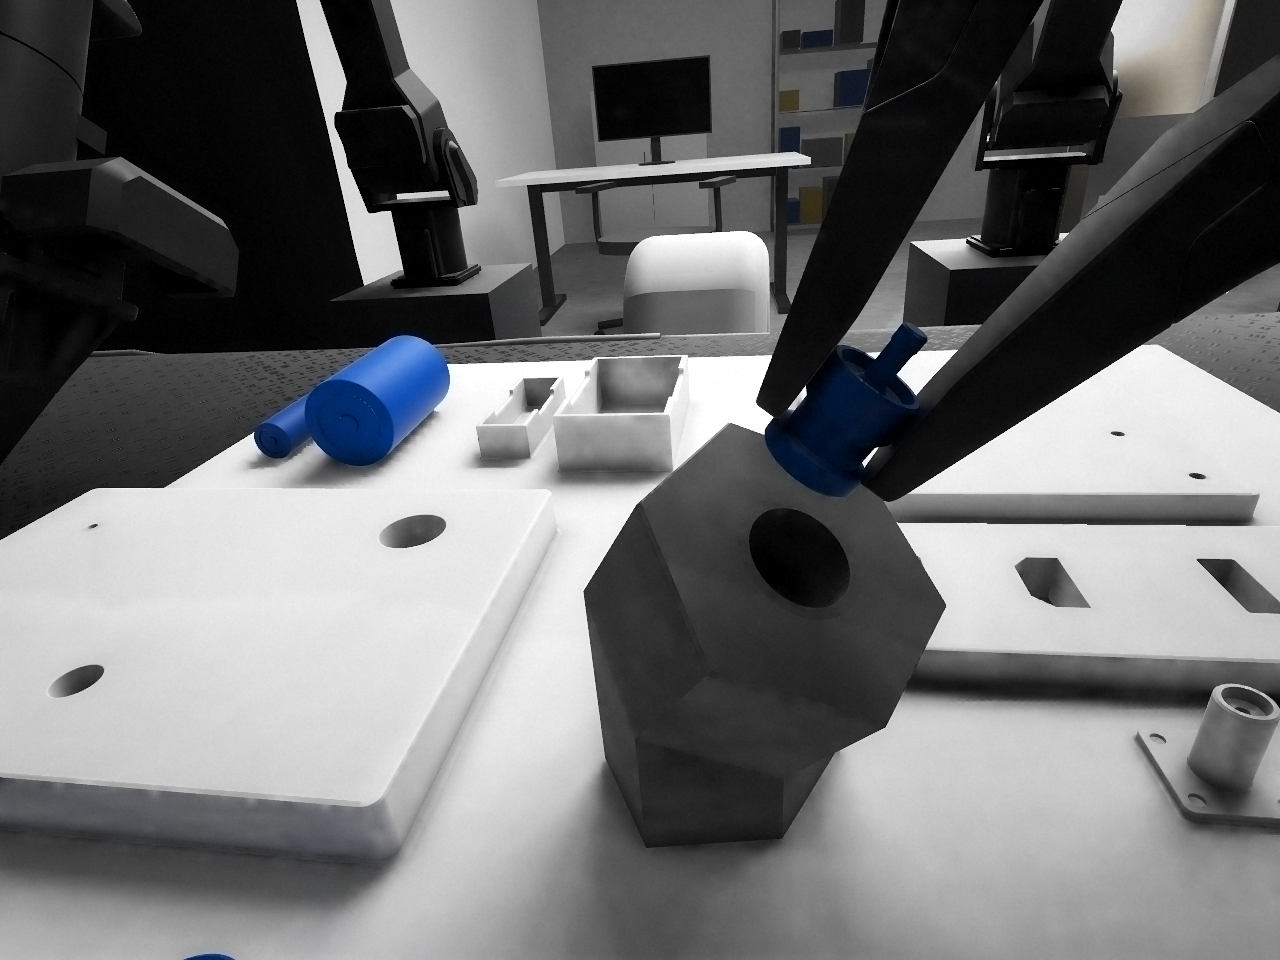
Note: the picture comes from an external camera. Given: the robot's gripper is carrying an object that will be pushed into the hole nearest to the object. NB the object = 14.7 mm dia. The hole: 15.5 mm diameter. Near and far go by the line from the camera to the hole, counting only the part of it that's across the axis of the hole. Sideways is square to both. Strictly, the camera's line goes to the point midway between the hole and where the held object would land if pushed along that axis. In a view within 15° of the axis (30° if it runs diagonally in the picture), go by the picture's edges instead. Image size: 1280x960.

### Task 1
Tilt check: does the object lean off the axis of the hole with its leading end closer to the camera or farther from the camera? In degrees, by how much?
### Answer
closer, 16.6°

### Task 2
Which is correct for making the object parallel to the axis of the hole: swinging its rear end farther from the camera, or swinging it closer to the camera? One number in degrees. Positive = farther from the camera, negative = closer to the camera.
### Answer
-16.6

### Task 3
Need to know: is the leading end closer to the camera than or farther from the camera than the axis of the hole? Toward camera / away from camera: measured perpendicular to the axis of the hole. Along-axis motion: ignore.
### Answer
farther

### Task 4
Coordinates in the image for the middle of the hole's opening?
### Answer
(800, 555)

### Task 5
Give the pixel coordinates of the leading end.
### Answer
(807, 461)

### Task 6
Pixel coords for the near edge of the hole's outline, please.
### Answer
(771, 587)

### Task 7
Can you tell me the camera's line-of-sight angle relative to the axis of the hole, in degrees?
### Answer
44.1°

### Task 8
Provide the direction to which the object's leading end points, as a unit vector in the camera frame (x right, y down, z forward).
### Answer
[-0.47, 0.70, 0.54]

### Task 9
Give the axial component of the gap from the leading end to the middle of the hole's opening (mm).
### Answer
7 mm

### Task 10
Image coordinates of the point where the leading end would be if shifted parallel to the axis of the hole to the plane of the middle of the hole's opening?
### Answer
(782, 489)

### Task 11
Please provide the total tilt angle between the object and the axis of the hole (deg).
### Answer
16.7°
